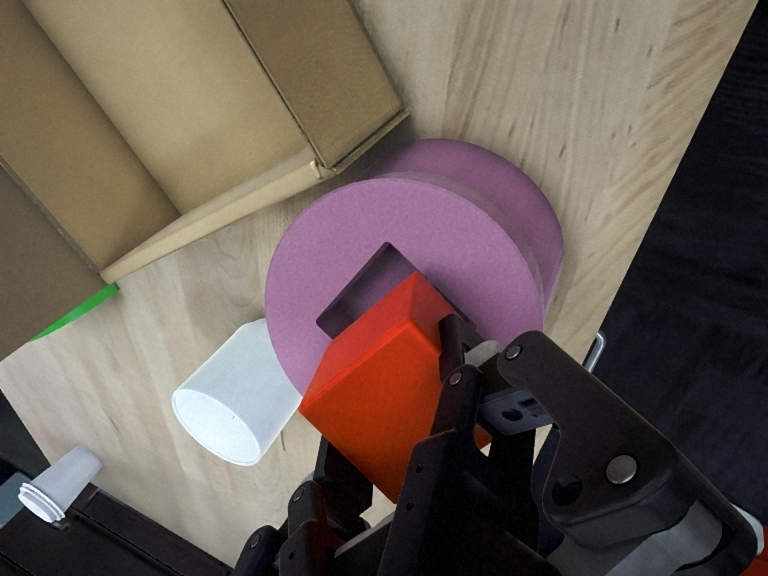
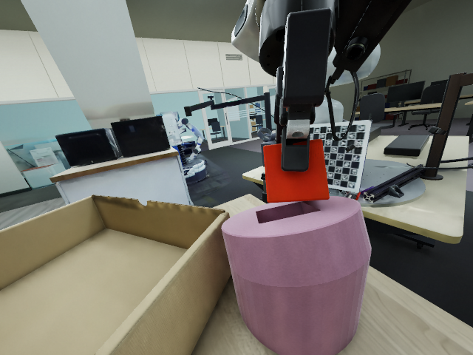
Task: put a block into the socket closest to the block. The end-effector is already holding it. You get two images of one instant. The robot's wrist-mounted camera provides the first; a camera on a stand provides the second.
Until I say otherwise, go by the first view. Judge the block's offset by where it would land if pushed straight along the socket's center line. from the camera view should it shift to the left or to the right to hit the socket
to the left
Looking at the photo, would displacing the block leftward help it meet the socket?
Yes
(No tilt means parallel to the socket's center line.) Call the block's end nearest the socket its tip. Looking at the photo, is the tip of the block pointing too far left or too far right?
It's pointing too far left.
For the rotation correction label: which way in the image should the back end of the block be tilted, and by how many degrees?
Left, 10.7°
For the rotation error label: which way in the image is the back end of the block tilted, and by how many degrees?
Right, 10.7°
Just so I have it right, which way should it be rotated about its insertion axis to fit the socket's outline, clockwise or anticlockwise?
Anticlockwise
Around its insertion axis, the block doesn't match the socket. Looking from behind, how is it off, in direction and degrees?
Clockwise by 6.9°
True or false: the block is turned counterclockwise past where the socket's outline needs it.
False
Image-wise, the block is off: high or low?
Low
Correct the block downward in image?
No
